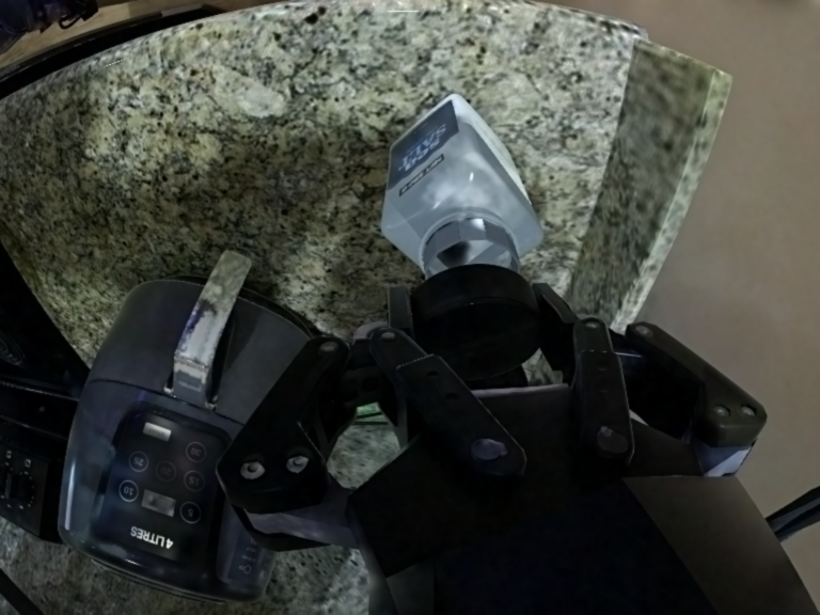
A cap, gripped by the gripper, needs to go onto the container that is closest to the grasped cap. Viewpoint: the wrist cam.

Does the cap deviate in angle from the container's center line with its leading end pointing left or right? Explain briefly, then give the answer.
Leading end at (471, 309)
10 mm back along its center line: (474, 329)
If it were straight, that would be at (473, 327)
The difference has a component of 0.7 px right
At about 2.47 px/mm, that's 0.7 / 2.47 = 0.3 mm
Its rear end leans asin(0.3 / 10) = 2° that way, so its leading end points left
Answer: Left
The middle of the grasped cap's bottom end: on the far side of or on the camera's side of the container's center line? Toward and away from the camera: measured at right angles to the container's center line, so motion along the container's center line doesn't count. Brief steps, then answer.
Leading end at (471, 309), container at (473, 277)
Gap along the axis ≈ 34.1 mm
Pushed straight on, it lands at (463, 258)
Its miss has a component of 19.7 px towards the camera
Scale that way ≈ 1.54 px/mm
Offset = 19.7 / 1.54 = 12.8 mm
Answer: Camera's side
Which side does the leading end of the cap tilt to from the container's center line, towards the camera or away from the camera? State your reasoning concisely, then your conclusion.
Leading end at (471, 309)
10 mm back along its center line: (474, 329)
If it were straight, that would be at (473, 327)
The difference has a component of 1.8 px away from the camera
At about 1.62 px/mm, that's 1.8 / 1.62 = 1.1 mm
Its rear end leans asin(1.1 / 10) = 6° that way, so its leading end points towards the camera
Answer: Towards
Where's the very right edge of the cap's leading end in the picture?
(535, 298)
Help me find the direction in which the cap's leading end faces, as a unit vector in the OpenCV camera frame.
[-0.04, -0.78, 0.62]
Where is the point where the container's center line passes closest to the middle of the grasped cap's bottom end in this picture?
(480, 328)
